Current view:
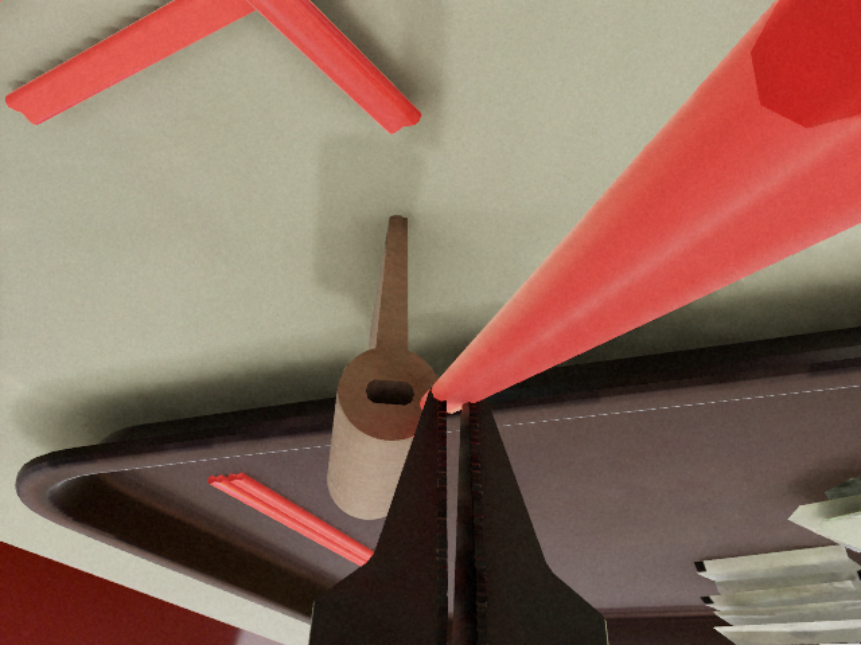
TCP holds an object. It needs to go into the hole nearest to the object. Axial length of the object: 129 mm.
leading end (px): (439,404)
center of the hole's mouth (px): (390,392)
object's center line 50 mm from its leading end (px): (473,380)
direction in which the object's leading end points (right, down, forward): [-0.06, 0.15, 0.99]
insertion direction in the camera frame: [-0.14, 0.48, 0.86]
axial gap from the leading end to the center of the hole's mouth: 1.5 mm
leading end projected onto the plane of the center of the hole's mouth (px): (438,408)
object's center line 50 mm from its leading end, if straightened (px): (505,229)
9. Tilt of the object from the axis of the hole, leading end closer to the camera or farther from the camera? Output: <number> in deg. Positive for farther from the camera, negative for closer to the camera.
21
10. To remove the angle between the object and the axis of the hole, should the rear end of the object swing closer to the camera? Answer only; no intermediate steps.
no
